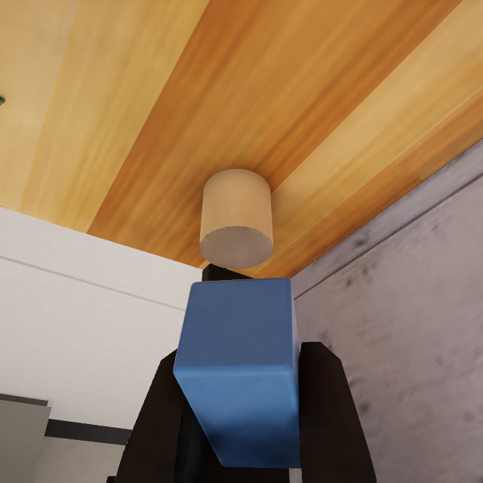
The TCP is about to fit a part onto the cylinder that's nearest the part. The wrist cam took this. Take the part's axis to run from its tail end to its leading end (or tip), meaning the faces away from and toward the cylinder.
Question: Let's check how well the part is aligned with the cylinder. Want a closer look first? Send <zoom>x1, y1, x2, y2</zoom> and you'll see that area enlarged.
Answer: <zoom>120, 140, 420, 440</zoom>
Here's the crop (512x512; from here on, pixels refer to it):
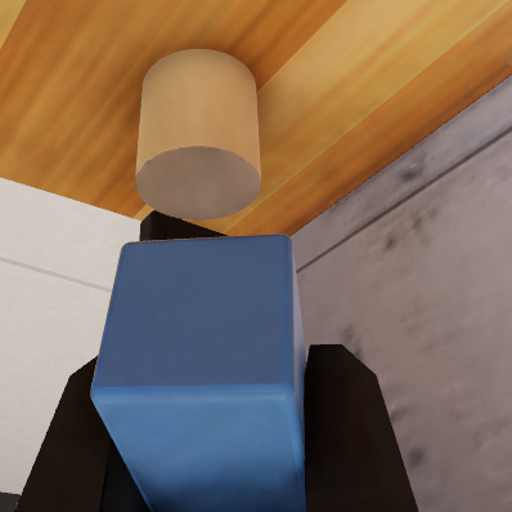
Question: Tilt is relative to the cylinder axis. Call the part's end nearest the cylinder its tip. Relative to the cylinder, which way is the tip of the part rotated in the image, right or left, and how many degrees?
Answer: Right, 4 degrees
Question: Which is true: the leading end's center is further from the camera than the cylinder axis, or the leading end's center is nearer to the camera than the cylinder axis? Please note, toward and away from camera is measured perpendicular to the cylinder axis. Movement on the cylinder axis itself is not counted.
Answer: Nearer
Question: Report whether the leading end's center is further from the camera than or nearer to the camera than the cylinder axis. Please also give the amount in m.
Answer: Nearer, 0.0016 m
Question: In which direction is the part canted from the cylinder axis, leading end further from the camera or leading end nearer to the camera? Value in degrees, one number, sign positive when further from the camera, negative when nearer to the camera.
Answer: 11
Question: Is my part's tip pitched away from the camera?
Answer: Yes.
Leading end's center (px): (229,340)
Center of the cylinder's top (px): (198,186)
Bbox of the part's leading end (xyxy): [120, 228, 314, 422]
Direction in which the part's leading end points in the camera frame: [0.08, -0.66, 0.74]
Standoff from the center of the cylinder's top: 0.0375 m
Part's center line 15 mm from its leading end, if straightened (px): (231,420)
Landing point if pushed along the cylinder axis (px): (227,182)
